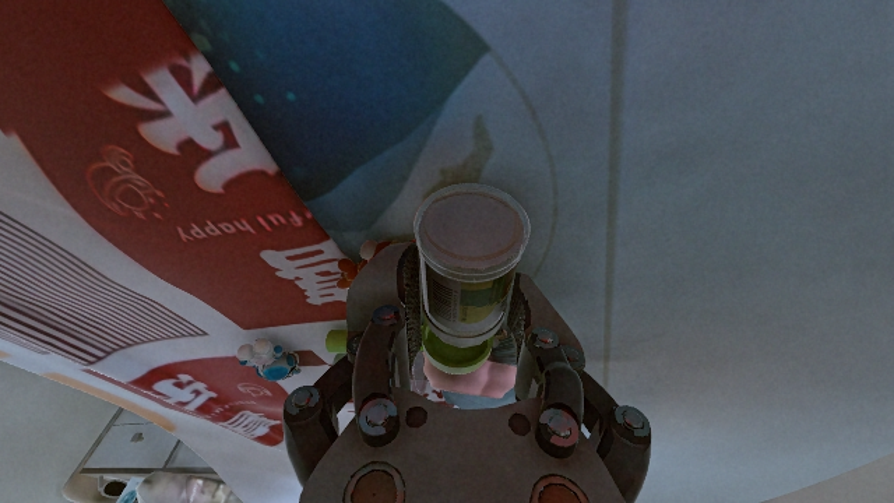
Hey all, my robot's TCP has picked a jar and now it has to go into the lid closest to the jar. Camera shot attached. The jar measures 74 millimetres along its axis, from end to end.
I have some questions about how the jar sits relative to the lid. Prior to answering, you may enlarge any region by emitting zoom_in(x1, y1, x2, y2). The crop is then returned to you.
zoom_in(330, 190, 590, 450)
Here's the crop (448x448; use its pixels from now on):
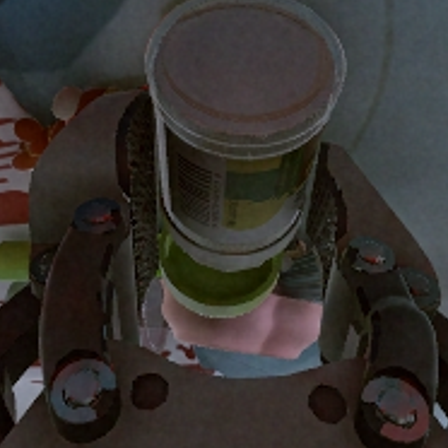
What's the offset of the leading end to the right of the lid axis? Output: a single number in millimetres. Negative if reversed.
1.8
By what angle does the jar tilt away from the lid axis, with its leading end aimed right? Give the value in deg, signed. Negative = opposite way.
0
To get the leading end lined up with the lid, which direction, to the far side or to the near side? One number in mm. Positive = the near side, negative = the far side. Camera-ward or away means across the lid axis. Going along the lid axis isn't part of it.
-2.3
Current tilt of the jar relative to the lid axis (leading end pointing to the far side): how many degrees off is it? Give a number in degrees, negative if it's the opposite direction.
6
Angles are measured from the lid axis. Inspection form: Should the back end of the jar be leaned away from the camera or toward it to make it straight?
The back end should be leaned 6° away from the camera.
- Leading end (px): [229, 214]
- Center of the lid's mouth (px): [220, 246]
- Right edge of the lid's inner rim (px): [276, 252]
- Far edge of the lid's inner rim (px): [225, 200]
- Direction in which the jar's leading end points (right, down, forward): [-0.01, 0.61, 0.79]
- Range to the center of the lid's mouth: 20.6 cm
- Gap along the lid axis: 23.9 mm
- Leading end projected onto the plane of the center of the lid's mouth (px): [225, 253]
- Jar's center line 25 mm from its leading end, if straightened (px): [234, 165]
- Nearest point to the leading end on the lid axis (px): [224, 208]
